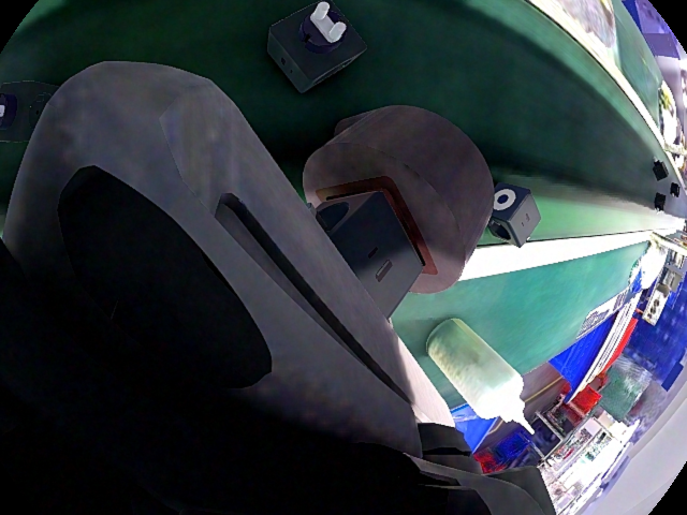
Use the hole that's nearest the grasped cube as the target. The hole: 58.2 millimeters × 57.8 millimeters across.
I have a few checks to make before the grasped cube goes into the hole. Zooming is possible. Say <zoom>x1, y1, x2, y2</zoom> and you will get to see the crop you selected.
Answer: <zoom>290, 150, 460, 320</zoom>
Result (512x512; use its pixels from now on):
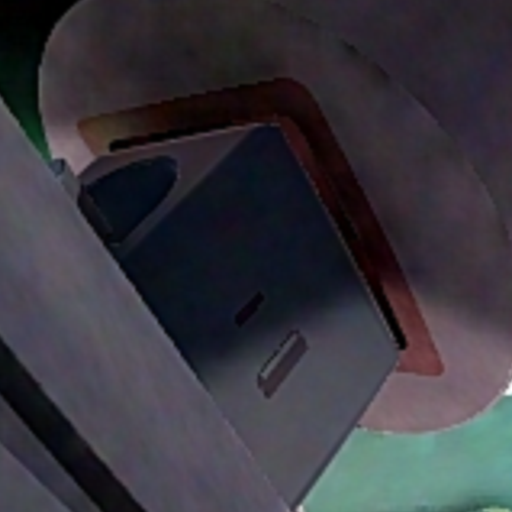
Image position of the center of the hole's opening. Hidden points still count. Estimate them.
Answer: (252, 241)
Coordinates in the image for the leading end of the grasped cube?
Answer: (250, 244)
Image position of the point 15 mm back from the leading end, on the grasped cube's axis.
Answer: (208, 292)
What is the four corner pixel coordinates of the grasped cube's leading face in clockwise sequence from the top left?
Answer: (107, 151), (283, 116), (406, 350), (227, 333)
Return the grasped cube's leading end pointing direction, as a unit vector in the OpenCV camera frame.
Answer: [0.61, -0.67, 0.41]
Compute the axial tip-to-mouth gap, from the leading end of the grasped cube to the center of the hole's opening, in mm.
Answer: 2.4 mm
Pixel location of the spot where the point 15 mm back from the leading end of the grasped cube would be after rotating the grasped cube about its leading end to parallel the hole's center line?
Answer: (208, 293)
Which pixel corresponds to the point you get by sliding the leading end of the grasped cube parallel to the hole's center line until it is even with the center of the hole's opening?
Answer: (257, 237)
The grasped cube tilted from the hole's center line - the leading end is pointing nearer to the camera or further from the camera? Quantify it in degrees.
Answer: Further, 1 degree
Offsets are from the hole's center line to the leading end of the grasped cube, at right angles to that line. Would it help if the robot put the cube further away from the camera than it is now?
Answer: Yes
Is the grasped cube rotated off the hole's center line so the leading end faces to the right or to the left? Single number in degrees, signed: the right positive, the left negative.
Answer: 1
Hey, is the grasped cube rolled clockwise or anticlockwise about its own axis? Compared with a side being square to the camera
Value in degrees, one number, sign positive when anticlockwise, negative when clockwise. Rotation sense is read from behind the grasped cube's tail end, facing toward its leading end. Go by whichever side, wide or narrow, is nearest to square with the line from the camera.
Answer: -30
